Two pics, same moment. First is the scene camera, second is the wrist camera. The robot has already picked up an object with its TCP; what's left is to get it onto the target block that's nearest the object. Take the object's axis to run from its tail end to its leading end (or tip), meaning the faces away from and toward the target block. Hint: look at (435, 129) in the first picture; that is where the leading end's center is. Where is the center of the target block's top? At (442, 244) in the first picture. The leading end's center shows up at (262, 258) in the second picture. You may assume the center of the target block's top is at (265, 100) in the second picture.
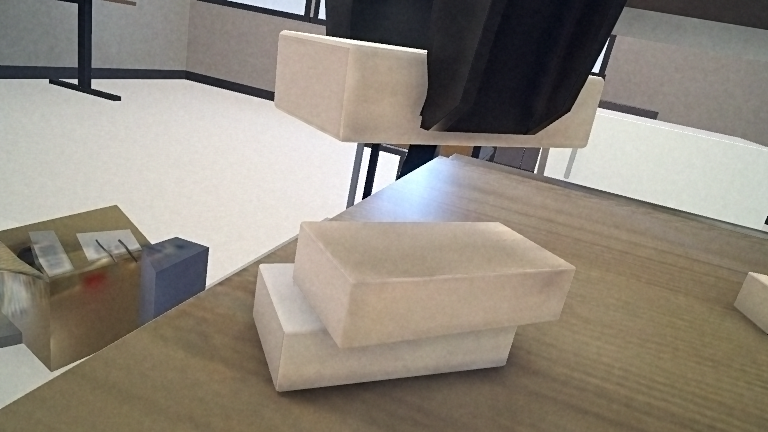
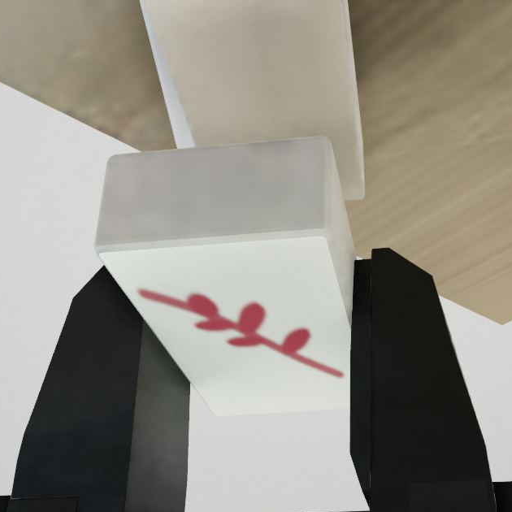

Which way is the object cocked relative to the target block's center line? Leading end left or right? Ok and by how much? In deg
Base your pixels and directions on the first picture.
right, 3 degrees
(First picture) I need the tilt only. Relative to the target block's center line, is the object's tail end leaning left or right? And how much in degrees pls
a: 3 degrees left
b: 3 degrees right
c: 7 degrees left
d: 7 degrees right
a
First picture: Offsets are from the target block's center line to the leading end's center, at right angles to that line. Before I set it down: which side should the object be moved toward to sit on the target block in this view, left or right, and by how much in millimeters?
Right, 7.1 millimeters
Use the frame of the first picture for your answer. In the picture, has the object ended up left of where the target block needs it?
Yes
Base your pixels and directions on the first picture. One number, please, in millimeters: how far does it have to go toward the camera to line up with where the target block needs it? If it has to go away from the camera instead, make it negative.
-4.3 mm
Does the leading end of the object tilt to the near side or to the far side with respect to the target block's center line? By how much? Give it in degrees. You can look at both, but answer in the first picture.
far side, 1 degree
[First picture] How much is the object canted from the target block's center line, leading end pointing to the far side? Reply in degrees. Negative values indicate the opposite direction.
1
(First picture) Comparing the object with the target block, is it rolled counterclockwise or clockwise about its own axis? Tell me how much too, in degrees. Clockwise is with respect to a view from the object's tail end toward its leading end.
counterclockwise, 2 degrees
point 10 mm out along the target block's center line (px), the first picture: (452, 203)
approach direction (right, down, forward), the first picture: [-0.19, 0.93, 0.31]
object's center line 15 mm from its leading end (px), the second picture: (259, 344)
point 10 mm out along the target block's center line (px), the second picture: (263, 146)
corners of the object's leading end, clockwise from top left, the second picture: (103, 151), (330, 130), (374, 332), (217, 342)
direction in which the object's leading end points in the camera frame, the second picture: [0.00, -0.87, 0.50]
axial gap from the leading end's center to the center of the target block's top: 26.1 mm
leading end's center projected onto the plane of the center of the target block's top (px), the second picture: (267, 133)
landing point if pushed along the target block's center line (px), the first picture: (410, 243)
